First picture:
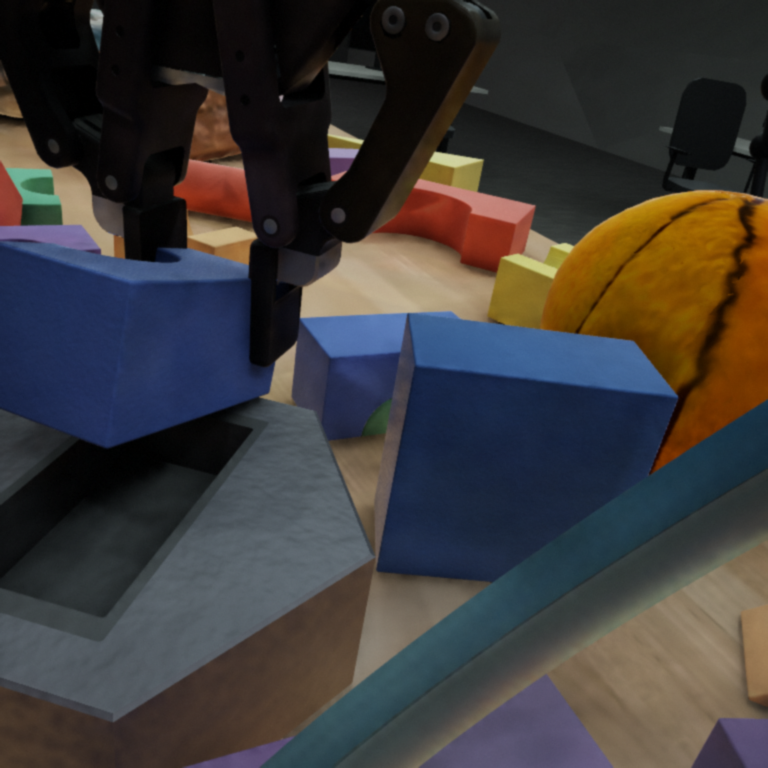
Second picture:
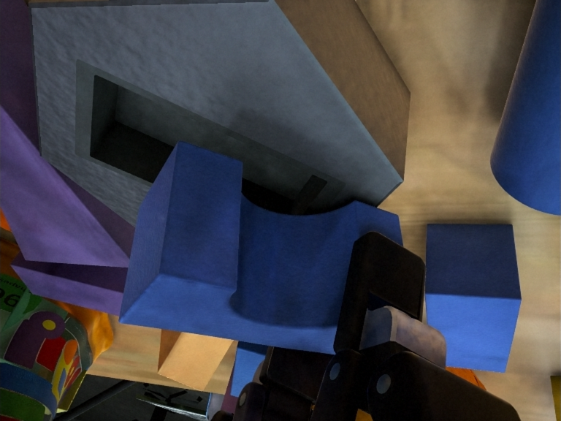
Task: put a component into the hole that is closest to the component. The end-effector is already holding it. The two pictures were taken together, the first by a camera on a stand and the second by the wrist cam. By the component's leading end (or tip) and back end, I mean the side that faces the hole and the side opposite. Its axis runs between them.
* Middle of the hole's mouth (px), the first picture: [119, 485]
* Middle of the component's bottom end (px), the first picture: [145, 396]
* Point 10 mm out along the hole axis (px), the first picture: [118, 451]
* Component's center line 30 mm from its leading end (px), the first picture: [161, 289]
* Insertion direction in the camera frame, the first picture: [-0.15, 0.87, 0.47]
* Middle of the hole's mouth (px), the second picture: [202, 168]
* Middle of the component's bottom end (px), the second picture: [271, 210]
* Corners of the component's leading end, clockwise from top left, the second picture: [179, 137], [399, 213], [331, 257], [138, 206]
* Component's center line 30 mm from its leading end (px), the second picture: [270, 300]
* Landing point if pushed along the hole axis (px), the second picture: [278, 187]
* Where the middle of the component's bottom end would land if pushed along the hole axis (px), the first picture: [145, 428]
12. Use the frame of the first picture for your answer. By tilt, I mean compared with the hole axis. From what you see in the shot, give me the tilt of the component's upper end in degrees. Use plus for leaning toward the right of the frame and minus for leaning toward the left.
9°
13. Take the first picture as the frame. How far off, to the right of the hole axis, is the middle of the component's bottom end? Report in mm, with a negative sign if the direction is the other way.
6.7
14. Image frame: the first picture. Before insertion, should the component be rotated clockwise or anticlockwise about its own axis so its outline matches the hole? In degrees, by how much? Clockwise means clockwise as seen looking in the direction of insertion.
Anticlockwise, 9°
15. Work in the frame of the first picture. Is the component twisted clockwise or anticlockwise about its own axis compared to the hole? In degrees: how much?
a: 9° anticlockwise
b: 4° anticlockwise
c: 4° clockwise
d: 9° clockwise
d
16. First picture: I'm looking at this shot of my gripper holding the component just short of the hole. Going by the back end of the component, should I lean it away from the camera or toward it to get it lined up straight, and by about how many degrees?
Toward the camera, 12°
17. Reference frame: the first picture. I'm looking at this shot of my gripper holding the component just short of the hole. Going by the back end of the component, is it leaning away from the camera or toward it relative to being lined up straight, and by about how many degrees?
Away from the camera, 12°
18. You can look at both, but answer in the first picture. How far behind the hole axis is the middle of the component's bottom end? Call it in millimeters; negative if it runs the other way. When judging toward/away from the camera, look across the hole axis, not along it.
25.6
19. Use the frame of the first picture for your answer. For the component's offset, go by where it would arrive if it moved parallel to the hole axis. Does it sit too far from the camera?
Yes.
